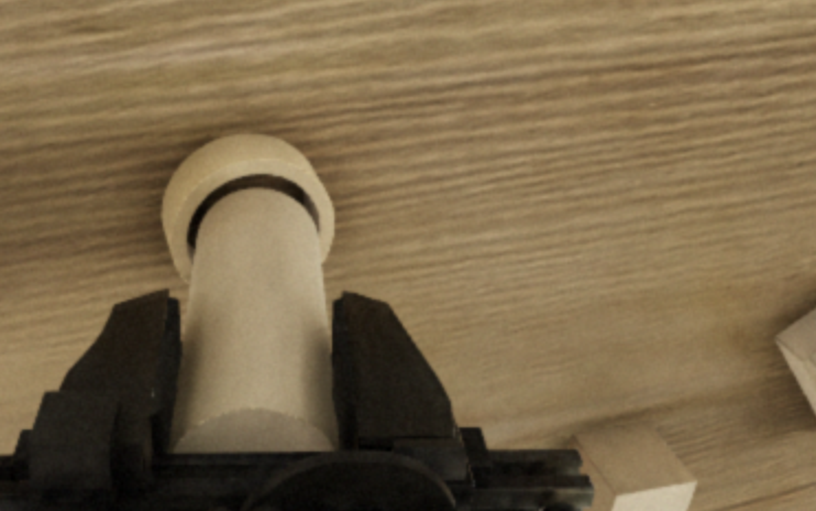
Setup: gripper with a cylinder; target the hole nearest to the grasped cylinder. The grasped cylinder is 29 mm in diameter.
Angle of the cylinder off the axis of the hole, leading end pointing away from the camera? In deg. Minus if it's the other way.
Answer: 10
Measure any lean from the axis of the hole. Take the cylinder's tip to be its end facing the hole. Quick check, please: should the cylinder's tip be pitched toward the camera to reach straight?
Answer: Yes
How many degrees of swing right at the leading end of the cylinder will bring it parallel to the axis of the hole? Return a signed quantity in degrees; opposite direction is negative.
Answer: -10
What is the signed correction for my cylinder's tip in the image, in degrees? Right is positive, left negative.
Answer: -10°
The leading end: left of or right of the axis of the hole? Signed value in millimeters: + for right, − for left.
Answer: -0.1
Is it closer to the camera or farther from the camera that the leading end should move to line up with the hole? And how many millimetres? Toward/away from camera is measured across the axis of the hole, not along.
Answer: 0.2 mm farther
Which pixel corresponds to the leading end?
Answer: [257, 244]
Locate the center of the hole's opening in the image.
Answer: [254, 236]
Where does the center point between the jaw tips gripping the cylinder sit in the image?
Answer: [255, 341]
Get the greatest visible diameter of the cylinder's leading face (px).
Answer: 122
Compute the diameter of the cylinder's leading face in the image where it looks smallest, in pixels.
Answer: 110
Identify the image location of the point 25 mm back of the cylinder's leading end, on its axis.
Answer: [257, 293]
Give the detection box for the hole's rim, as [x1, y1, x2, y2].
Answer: [188, 175, 319, 292]
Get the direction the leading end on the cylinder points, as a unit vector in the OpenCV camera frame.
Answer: [-0.02, -0.49, 0.87]
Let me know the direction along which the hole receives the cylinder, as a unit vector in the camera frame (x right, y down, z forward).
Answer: [-0.25, -0.56, 0.79]
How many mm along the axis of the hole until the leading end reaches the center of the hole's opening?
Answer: 4.3 mm
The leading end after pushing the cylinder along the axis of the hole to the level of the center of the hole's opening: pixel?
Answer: [253, 235]
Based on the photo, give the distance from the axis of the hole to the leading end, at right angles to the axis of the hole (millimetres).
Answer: 0.2
